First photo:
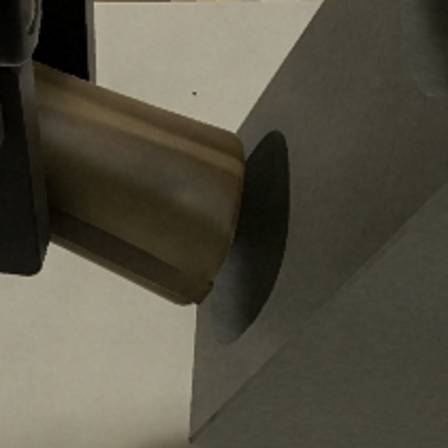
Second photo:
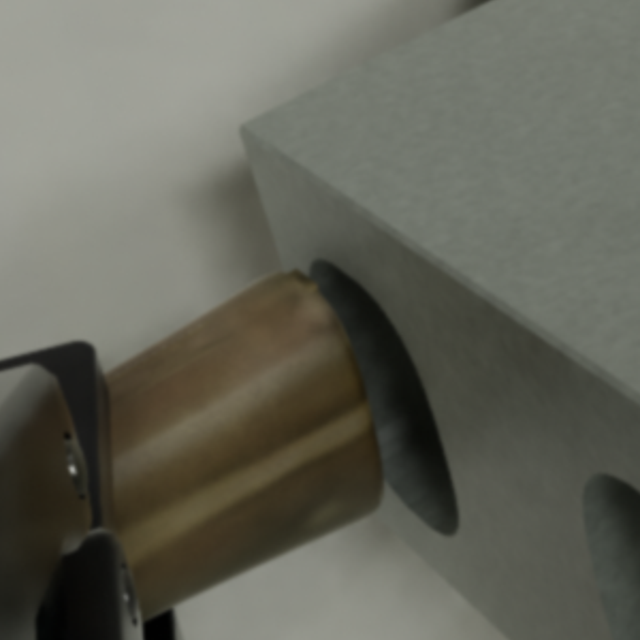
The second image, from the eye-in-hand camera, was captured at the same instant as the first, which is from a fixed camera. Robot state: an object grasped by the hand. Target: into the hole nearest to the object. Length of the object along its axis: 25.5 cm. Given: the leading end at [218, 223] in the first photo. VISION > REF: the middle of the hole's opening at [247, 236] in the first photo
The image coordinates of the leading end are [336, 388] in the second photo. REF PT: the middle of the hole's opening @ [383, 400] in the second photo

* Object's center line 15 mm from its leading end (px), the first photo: [136, 188]
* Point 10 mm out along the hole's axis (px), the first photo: [192, 216]
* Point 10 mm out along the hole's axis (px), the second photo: [313, 442]
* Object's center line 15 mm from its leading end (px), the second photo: [226, 445]
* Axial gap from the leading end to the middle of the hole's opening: 4 mm
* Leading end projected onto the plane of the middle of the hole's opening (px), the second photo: [366, 371]
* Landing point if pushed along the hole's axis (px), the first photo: [241, 231]
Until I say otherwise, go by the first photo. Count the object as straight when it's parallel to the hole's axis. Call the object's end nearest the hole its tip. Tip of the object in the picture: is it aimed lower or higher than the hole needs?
lower
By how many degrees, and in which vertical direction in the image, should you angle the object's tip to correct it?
4° up
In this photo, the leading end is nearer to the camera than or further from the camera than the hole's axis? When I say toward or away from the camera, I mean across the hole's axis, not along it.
Further
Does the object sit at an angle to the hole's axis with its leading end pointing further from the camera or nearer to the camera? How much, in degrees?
2 deg nearer
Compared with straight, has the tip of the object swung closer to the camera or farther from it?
closer
